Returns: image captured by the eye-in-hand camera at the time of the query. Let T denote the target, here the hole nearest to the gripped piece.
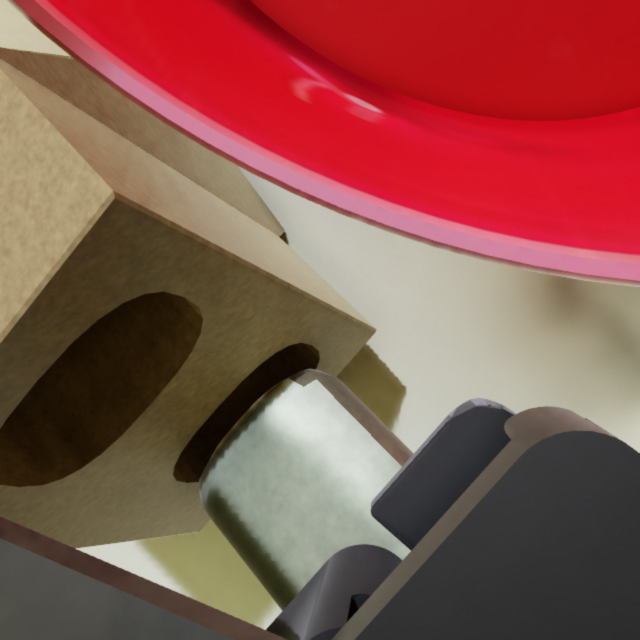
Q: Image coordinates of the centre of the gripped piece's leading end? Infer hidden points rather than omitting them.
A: (255, 423)

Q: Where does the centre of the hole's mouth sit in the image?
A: (248, 415)

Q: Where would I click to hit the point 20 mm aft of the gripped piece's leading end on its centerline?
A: (306, 481)

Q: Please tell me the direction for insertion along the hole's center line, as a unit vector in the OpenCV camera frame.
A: [-0.64, -0.64, 0.43]

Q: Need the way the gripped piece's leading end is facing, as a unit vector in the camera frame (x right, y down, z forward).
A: [-0.65, -0.63, 0.43]

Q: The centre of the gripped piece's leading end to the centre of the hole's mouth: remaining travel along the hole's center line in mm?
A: 1.1 mm

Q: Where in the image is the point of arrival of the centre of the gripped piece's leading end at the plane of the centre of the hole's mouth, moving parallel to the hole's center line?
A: (252, 420)

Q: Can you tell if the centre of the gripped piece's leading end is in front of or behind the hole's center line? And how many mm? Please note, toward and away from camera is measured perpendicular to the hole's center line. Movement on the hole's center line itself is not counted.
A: 4.3 mm behind
